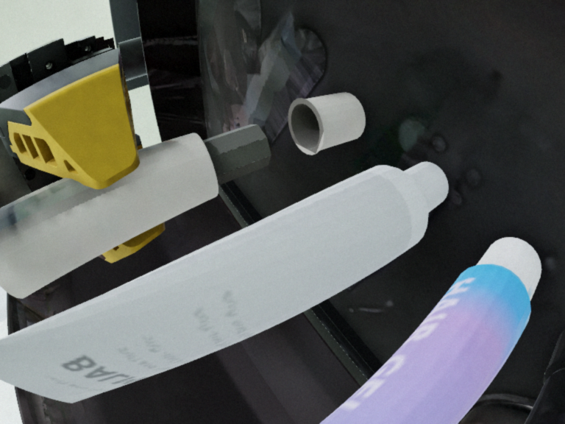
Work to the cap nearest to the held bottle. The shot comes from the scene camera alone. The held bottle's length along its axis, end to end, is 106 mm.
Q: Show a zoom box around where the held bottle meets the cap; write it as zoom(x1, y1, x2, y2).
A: zoom(60, 10, 380, 330)
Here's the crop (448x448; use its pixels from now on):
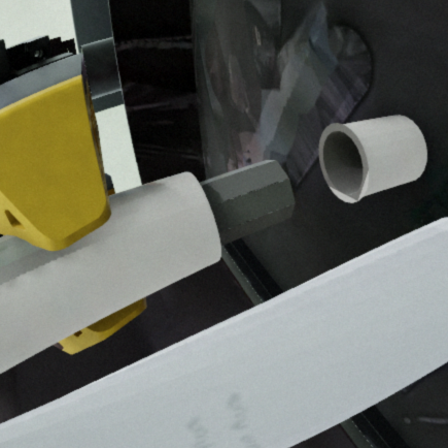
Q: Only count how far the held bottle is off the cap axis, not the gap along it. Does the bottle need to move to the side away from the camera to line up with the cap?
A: No
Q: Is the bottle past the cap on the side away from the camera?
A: Yes
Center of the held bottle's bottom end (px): (278, 188)
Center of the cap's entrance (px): (342, 163)
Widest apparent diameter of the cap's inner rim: 66 px
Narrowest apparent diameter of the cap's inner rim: 37 px
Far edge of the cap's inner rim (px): (325, 168)
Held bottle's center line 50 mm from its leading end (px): (99, 257)
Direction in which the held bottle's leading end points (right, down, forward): [0.83, -0.39, 0.39]
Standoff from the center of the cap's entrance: 19 mm
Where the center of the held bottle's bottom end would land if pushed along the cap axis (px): (335, 171)
